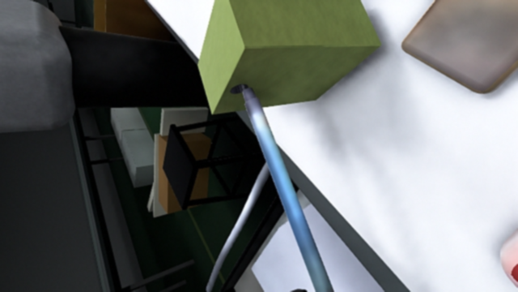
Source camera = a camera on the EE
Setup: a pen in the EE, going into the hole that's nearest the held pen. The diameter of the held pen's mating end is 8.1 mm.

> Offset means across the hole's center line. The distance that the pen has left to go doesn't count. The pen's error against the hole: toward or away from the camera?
Toward

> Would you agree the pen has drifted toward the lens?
Yes

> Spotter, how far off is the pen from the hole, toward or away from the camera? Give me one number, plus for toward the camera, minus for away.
+2.3 mm

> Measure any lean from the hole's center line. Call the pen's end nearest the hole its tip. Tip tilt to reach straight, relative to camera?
3° away from the camera.

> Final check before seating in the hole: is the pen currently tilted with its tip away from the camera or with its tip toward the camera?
It is tilted with its tip 3° toward the camera.

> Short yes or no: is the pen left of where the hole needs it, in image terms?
No

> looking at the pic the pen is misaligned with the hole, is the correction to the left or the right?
to the left

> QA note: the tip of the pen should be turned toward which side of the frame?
Right

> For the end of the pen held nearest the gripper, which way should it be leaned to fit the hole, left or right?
left

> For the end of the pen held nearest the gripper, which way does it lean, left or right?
right
